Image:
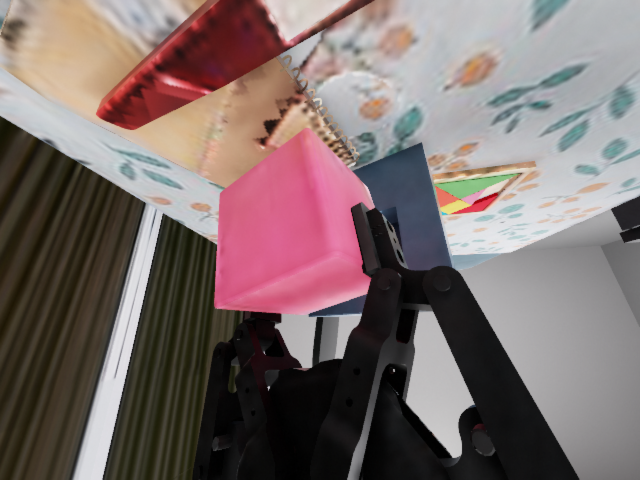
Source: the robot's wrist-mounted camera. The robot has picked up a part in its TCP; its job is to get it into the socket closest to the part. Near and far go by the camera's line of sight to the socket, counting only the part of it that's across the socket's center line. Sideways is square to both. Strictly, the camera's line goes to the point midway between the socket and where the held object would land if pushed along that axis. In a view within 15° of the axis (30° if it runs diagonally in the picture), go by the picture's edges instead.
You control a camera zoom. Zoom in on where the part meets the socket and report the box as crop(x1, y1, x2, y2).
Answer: crop(220, 150, 500, 430)
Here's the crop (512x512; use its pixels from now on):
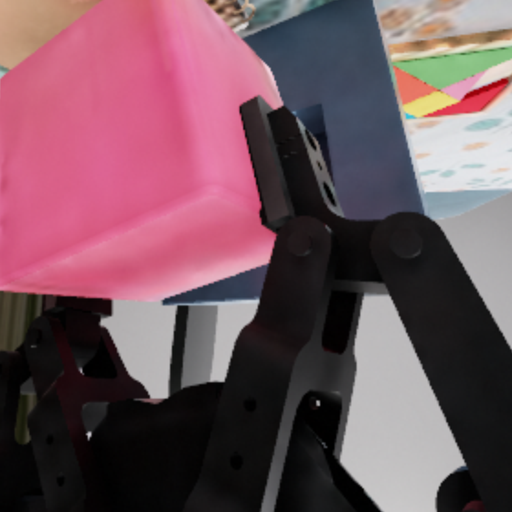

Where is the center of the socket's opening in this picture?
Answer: x=263, y=181

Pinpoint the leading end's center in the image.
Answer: x=213, y=184

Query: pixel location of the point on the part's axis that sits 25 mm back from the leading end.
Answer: x=176, y=165

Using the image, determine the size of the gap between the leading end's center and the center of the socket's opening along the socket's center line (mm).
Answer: 71

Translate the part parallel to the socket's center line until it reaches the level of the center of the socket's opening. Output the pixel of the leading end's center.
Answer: x=279, y=216

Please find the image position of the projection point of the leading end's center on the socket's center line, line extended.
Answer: x=195, y=140

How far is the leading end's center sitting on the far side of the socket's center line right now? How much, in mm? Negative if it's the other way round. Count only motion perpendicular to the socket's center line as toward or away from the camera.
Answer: -18

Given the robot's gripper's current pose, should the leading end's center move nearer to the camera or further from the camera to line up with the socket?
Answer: further

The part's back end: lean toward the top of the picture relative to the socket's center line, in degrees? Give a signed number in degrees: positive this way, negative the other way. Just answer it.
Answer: 1.5

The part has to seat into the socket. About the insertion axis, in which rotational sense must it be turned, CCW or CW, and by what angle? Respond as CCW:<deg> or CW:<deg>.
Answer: CW:11.8

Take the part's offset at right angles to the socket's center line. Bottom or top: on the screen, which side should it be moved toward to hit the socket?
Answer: top

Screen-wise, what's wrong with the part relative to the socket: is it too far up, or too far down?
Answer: It's too far down on the screen.
